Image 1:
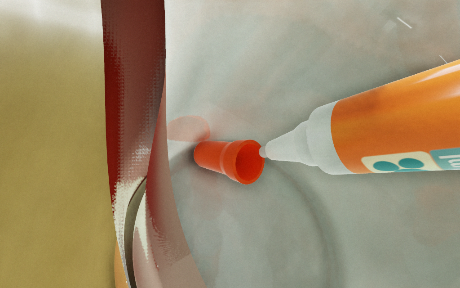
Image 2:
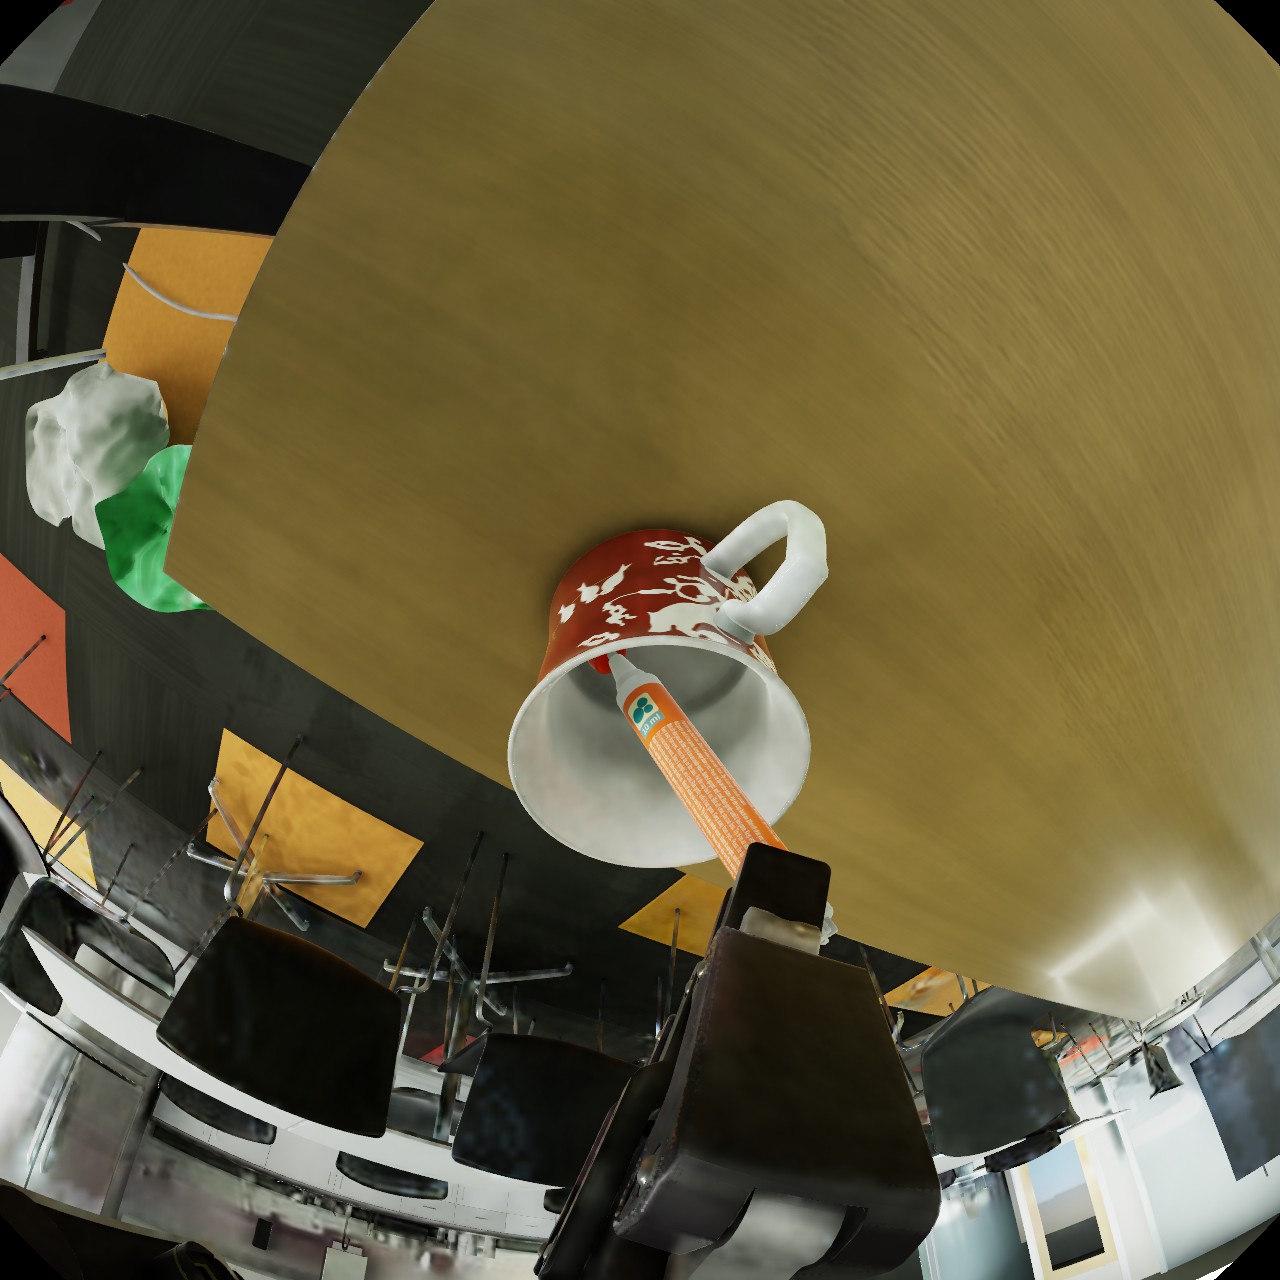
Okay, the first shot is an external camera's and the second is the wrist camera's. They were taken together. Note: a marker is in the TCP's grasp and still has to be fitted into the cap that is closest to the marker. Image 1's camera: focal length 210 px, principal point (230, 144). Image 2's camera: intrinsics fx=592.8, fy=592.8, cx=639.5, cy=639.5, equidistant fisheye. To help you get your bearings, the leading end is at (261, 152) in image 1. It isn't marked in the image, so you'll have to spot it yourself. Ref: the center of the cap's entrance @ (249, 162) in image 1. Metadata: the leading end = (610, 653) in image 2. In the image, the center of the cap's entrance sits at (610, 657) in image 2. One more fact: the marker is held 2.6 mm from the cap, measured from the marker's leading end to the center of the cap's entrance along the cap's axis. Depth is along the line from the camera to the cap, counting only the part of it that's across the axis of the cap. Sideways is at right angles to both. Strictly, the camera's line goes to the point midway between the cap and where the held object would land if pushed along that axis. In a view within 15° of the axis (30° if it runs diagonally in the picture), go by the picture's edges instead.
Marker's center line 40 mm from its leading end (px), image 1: (407, 125)
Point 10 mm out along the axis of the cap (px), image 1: (272, 166)
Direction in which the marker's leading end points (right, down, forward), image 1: [-0.53, 0.16, 0.83]
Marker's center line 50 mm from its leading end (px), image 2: (671, 739)
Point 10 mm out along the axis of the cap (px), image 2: (627, 669)
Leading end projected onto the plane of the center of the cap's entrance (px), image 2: (606, 650)
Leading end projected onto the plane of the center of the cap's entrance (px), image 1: (256, 151)
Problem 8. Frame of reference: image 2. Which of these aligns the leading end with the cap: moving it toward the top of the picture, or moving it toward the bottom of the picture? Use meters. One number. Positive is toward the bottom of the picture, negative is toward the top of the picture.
0.0012
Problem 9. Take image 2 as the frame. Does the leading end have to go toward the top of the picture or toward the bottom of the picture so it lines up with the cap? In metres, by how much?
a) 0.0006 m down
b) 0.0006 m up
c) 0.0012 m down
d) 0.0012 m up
c
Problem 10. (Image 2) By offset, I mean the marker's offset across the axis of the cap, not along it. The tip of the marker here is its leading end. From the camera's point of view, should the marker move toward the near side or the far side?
Toward the far side.
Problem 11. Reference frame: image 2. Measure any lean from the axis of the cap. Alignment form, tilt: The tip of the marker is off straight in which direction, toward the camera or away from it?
The tip is off straight by 9° away from the camera.
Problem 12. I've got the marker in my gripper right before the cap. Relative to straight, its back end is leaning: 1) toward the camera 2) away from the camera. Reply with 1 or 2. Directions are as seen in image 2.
1
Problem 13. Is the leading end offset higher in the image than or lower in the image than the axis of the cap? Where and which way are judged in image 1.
Higher
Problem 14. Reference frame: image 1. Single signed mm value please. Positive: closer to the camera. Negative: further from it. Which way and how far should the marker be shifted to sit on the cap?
2.4
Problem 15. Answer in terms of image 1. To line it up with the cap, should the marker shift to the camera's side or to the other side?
the camera's side
